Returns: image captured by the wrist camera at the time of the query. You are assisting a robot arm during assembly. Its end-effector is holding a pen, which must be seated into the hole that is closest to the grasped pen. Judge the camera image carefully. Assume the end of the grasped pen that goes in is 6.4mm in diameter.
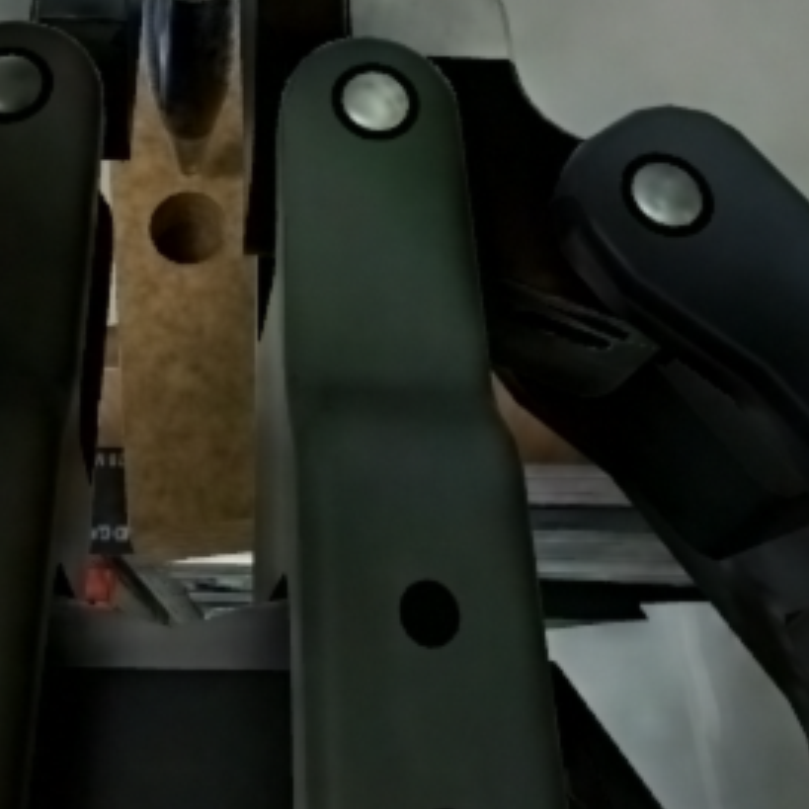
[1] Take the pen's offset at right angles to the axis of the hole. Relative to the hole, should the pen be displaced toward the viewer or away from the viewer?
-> Toward the viewer
